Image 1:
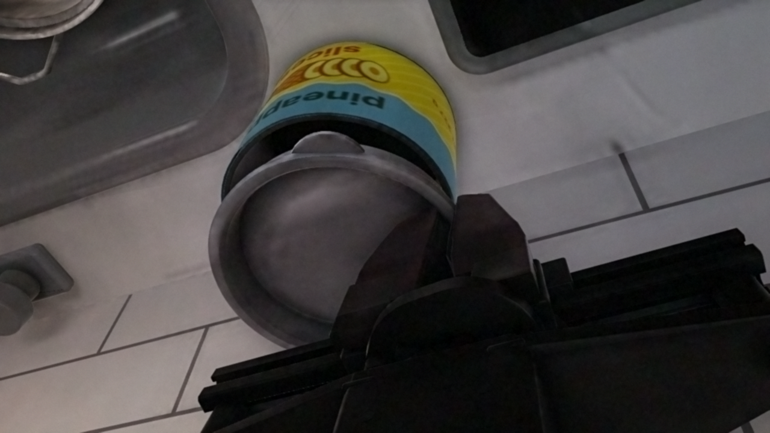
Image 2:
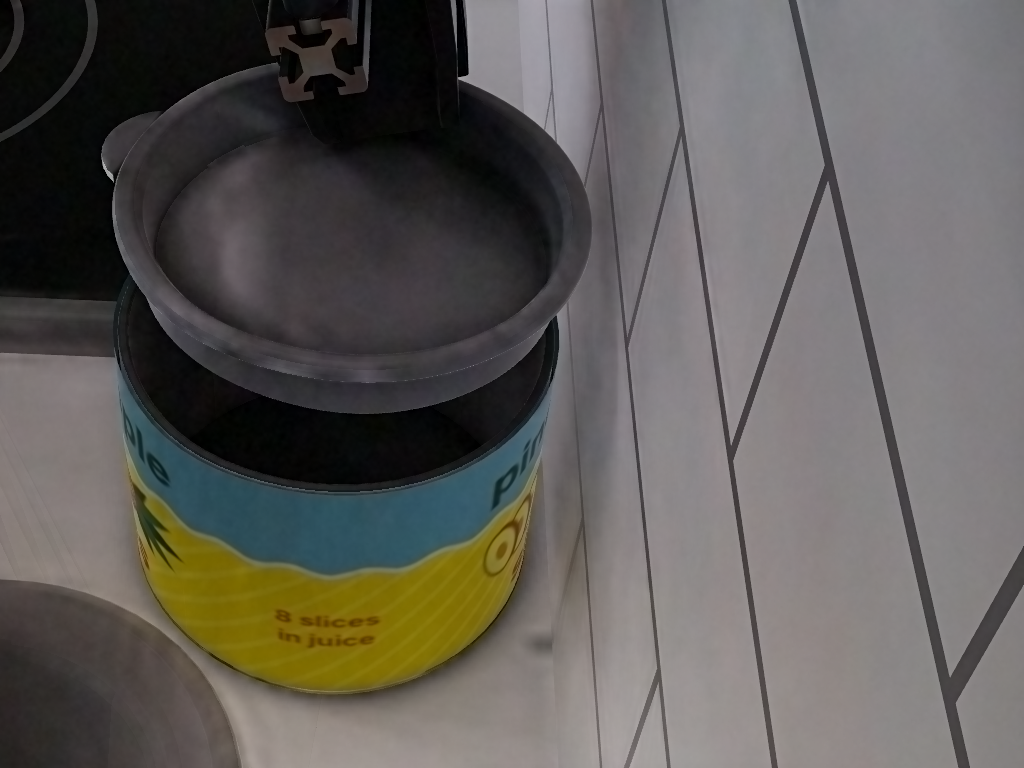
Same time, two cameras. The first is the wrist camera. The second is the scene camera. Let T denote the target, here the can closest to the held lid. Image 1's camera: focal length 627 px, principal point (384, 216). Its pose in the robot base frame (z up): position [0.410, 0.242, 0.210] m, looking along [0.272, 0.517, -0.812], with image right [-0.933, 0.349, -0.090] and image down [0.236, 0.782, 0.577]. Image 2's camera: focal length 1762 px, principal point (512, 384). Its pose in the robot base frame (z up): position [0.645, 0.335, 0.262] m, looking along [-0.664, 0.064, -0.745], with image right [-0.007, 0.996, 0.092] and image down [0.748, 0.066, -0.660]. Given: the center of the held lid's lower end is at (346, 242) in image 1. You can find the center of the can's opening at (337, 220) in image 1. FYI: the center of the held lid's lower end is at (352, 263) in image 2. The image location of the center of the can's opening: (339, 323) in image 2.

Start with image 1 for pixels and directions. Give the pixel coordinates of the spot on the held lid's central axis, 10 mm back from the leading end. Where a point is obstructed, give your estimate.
(341, 267)
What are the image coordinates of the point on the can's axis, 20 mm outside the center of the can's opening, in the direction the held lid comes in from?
(324, 268)
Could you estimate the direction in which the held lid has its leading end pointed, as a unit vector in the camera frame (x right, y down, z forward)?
[0.06, -0.58, 0.81]
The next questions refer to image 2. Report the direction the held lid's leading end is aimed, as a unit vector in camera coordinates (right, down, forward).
[-0.10, 0.68, 0.73]
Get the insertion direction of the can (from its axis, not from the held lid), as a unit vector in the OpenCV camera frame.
[-0.09, 0.66, 0.75]
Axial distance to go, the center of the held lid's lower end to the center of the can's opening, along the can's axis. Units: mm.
9.1 mm
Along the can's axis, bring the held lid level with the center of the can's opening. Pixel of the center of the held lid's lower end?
(351, 307)
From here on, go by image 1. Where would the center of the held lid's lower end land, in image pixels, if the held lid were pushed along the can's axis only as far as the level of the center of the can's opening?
(351, 222)
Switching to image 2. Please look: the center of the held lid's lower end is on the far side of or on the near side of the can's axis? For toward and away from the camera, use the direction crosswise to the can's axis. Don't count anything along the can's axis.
Far side
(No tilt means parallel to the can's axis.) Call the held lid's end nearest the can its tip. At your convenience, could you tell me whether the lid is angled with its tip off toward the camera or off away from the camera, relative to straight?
Toward
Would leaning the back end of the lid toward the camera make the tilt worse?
No
